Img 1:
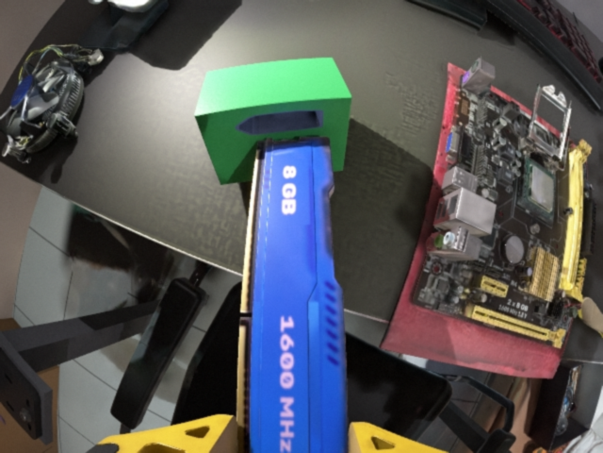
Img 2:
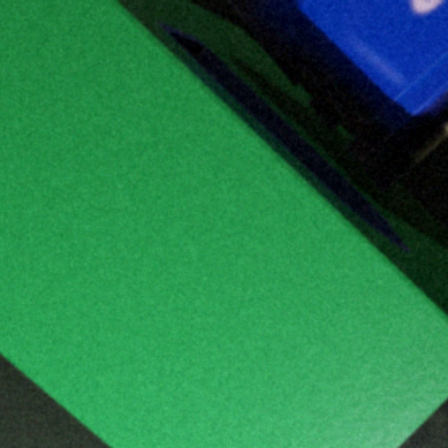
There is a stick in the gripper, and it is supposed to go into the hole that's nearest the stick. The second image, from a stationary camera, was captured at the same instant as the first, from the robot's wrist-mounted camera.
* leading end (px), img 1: x=293, y=140
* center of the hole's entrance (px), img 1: x=279, y=122
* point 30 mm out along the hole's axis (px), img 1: x=284, y=170
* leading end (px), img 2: x=306, y=99
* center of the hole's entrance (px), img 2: x=295, y=143
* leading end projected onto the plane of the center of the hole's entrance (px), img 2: x=289, y=119
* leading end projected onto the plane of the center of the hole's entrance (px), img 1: x=292, y=135
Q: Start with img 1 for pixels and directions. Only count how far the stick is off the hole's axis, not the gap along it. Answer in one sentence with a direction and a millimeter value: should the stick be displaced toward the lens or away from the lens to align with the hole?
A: It should be displaced 9 mm toward the lens.
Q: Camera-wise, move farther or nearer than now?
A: Nearer
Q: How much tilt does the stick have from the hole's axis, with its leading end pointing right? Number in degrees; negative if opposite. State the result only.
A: 7
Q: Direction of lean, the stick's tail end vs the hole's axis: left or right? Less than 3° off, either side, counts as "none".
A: left
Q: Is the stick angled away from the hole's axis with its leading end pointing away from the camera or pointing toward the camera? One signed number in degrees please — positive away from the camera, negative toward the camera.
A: -1
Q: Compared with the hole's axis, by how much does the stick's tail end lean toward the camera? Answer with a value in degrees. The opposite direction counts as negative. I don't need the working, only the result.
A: -1
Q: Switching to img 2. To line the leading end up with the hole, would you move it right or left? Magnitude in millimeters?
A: right, 2 mm
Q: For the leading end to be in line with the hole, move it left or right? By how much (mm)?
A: right, 2 mm
